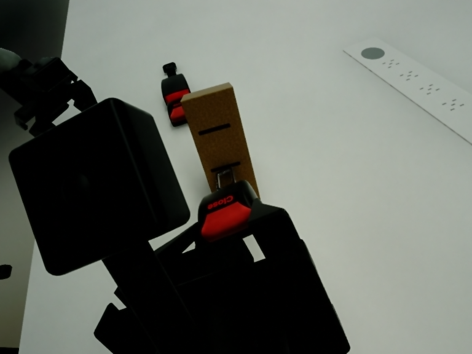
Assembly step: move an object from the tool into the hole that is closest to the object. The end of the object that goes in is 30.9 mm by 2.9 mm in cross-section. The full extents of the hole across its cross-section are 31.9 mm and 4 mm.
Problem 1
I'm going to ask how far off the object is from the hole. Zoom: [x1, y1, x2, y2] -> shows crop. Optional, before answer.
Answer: [170, 130, 300, 260]
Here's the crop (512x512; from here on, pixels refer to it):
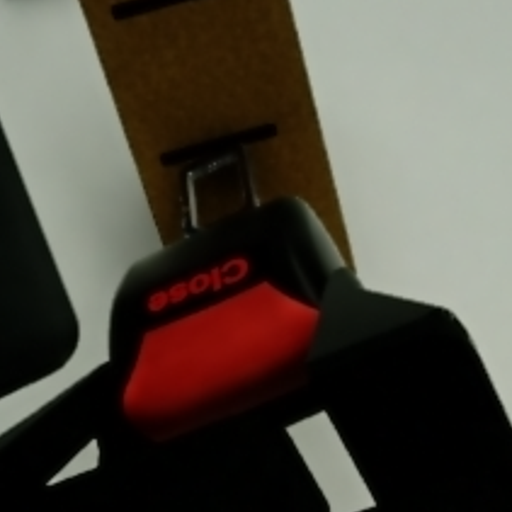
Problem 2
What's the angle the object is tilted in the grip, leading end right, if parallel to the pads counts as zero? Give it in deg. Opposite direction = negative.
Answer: -1.6
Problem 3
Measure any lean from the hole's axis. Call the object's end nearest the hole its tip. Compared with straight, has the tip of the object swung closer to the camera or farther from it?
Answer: closer
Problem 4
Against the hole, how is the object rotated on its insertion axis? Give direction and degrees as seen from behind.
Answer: Anticlockwise 11.7°
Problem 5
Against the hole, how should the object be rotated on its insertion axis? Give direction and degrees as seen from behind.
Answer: Clockwise 11.7°
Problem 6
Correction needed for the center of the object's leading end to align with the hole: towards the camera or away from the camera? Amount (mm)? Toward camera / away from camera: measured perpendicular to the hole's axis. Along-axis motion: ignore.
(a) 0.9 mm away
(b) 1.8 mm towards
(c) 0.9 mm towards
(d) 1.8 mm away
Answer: b
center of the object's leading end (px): [212, 156]
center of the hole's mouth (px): [218, 144]
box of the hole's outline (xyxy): [160, 123, 277, 167]
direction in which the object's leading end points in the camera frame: [-0.12, -0.58, 0.80]
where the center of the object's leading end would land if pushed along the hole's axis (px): [211, 152]
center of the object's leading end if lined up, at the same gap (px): [219, 148]
